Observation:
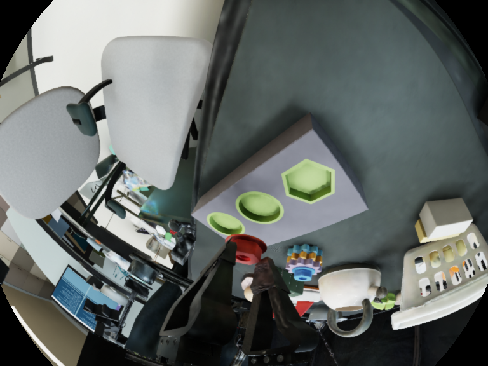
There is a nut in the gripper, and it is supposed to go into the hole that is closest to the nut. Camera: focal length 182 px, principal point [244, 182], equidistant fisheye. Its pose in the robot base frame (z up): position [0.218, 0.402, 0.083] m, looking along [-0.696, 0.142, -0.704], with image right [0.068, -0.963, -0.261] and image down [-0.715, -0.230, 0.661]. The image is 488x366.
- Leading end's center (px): [246, 244]
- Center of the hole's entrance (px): [259, 209]
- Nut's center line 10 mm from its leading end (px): [243, 255]
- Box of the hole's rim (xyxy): [238, 194, 280, 222]
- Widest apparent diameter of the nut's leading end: 42 px
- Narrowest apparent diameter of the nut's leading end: 18 px
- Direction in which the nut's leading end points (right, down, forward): [0.20, -0.68, 0.70]
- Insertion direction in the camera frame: [0.26, -0.66, 0.70]
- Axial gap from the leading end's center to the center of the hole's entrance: 34 mm
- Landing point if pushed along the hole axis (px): [255, 212]
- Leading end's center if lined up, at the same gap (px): [250, 241]
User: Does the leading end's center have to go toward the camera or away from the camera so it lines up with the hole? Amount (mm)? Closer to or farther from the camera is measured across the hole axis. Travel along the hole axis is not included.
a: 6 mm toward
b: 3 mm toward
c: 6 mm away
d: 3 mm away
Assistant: a
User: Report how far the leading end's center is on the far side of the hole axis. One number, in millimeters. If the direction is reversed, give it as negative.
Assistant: 6
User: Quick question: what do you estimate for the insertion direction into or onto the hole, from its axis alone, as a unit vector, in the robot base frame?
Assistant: [0.00, 0.00, -1.00]
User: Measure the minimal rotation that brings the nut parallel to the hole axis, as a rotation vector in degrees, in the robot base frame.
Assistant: [-4, 1, 0]
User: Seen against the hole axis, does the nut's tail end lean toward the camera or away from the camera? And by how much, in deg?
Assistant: 1° away
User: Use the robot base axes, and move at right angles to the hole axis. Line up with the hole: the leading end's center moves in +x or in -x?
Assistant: +x
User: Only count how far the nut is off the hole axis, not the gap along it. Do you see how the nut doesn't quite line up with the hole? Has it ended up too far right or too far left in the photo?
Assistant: It's ended up too far left.
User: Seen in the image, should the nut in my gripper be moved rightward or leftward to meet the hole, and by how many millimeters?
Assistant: Rightward, 2 mm
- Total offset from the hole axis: 7 mm
